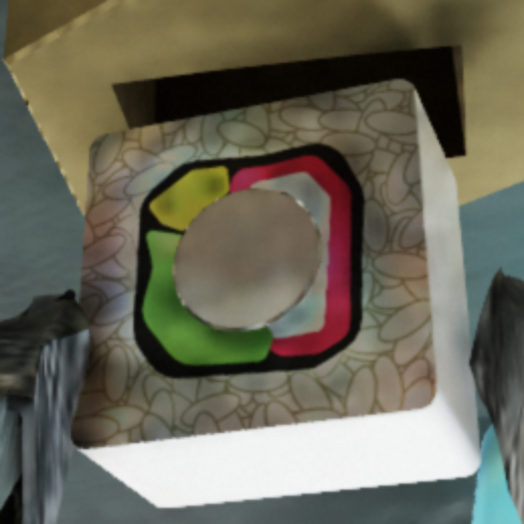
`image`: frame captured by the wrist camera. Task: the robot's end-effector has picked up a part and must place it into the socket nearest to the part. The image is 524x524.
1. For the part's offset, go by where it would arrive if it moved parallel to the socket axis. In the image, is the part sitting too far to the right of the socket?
No
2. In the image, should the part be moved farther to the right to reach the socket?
Yes
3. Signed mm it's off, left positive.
2.5 mm
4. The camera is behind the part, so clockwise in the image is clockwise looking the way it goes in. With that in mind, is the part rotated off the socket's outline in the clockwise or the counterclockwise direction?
It's rotated off in the counterclockwise direction.
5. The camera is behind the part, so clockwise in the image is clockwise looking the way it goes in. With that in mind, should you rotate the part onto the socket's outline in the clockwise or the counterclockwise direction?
Rotate it in the clockwise direction.
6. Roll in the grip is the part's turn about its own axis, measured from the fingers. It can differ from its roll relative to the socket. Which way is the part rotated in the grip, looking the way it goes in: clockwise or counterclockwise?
counterclockwise
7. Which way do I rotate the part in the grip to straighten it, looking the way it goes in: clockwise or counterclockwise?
clockwise
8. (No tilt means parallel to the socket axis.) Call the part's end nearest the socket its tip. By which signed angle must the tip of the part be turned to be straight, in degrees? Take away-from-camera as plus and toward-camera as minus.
+1.8°
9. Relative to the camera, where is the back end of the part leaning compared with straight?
Away from the camera
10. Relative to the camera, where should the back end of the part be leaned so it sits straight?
Toward the camera
